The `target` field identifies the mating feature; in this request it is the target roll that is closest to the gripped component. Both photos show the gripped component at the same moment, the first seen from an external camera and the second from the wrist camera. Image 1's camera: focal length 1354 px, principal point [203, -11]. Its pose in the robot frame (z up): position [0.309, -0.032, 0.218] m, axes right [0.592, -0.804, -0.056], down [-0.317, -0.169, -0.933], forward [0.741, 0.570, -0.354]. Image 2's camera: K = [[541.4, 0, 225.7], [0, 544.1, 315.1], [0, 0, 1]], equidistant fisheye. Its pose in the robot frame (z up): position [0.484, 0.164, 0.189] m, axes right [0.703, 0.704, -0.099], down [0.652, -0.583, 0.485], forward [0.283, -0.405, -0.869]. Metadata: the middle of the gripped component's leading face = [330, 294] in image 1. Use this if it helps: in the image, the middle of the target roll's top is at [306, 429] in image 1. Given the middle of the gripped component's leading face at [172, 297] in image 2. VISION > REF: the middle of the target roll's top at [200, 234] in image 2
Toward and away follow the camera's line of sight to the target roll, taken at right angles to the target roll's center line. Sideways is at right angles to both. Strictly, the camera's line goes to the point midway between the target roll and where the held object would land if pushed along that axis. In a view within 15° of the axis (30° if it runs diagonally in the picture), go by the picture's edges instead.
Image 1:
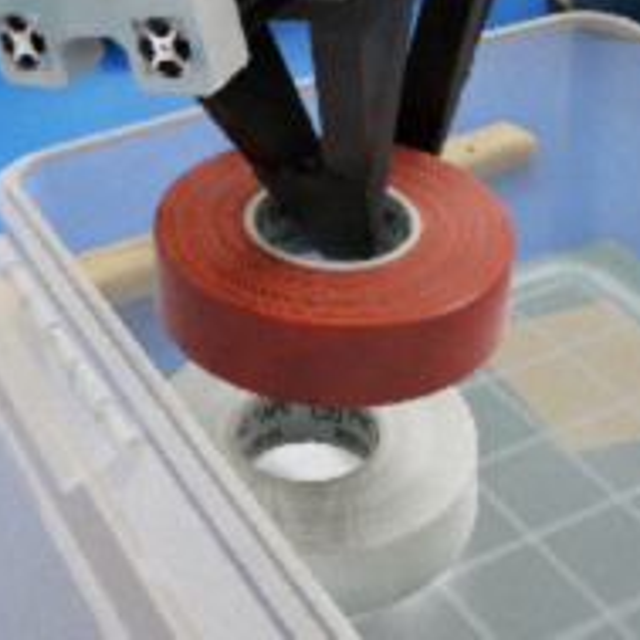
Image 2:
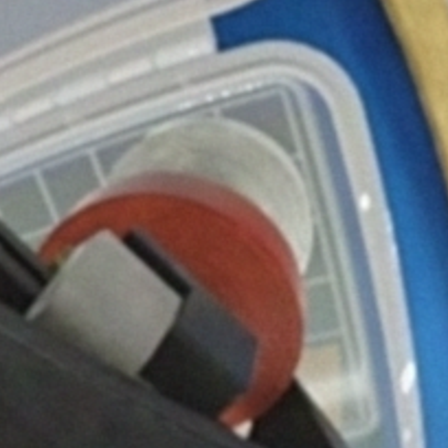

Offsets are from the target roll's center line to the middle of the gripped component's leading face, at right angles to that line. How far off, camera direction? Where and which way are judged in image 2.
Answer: 6.0 mm too far from the camera.

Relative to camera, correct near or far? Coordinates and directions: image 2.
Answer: Near

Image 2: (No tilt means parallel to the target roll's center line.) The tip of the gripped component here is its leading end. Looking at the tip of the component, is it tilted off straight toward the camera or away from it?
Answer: Toward

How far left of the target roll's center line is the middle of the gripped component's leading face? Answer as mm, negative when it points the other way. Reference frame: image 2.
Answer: 0.7

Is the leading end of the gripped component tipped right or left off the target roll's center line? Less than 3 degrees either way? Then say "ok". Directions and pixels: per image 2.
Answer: ok
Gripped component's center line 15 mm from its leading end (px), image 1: [332, 232]
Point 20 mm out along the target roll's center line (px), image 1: [304, 352]
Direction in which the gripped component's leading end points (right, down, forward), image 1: [0.01, 0.93, 0.37]
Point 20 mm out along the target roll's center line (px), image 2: [191, 257]
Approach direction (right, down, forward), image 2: [0.10, -0.48, 0.87]
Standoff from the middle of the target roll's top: 35.5 mm
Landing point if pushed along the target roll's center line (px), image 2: [192, 248]
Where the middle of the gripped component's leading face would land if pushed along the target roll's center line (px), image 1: [333, 434]
